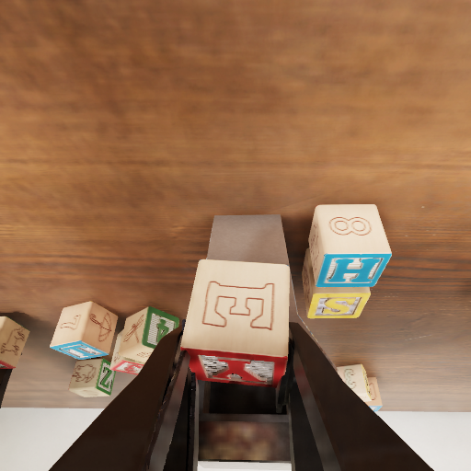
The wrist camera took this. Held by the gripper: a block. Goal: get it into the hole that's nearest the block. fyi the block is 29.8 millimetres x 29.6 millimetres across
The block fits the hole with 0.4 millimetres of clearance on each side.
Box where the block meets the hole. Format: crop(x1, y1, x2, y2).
crop(150, 230, 350, 430)
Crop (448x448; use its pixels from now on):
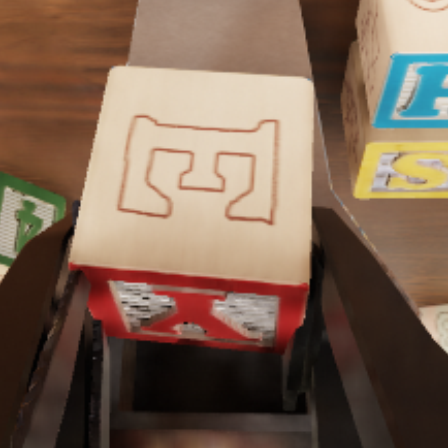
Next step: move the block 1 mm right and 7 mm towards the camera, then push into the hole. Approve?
Not yet. Twist the block 5 degrees counterclockwise, as seen from its tail end. Then make that move, and guide it straight in.
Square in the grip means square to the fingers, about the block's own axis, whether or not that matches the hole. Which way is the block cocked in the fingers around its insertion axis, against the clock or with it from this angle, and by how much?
With the clock, 5°
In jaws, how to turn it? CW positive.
-5°
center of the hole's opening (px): x=217, y=310
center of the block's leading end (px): x=207, y=250
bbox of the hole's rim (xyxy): [118, 222, 316, 414]
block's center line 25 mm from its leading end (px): x=200, y=179
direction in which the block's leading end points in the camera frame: [0.06, 0.62, 0.78]
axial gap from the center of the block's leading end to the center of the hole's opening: 10 mm
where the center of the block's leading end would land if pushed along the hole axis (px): x=209, y=272
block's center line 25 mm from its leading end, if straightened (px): x=201, y=180
